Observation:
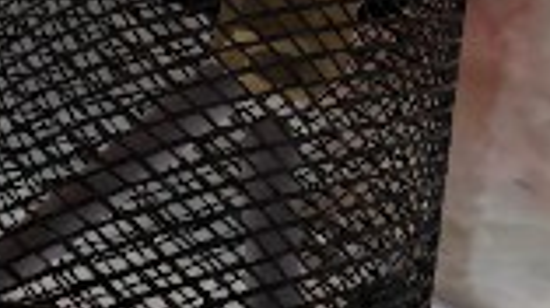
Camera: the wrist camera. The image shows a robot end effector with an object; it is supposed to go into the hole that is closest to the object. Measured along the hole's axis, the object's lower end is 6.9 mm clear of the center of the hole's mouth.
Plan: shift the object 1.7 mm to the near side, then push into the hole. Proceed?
Not yet. Tilt the object's rear end 14° left and 14° to the near side, pivoting on its leading end. Then make that move, and slide it straight in.
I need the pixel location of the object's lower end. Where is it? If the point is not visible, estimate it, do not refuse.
(267, 120)
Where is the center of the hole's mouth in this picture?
(276, 67)
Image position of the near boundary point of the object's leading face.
(270, 114)
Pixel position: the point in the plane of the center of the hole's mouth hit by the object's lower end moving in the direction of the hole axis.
(277, 74)
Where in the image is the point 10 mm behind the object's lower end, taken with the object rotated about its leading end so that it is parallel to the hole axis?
(253, 188)
